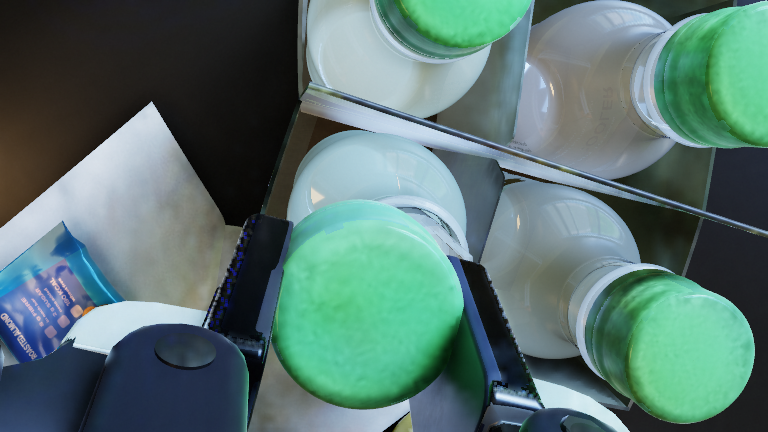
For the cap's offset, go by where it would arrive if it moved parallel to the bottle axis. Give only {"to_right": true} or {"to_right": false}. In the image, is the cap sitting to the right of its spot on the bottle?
{"to_right": false}
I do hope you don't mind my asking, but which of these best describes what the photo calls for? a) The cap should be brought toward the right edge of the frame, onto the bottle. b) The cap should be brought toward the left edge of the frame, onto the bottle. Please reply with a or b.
a
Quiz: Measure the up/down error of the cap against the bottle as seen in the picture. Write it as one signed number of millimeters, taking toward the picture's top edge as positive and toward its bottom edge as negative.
+3 mm
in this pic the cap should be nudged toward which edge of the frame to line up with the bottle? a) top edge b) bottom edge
b
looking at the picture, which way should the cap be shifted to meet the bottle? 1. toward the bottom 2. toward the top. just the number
1
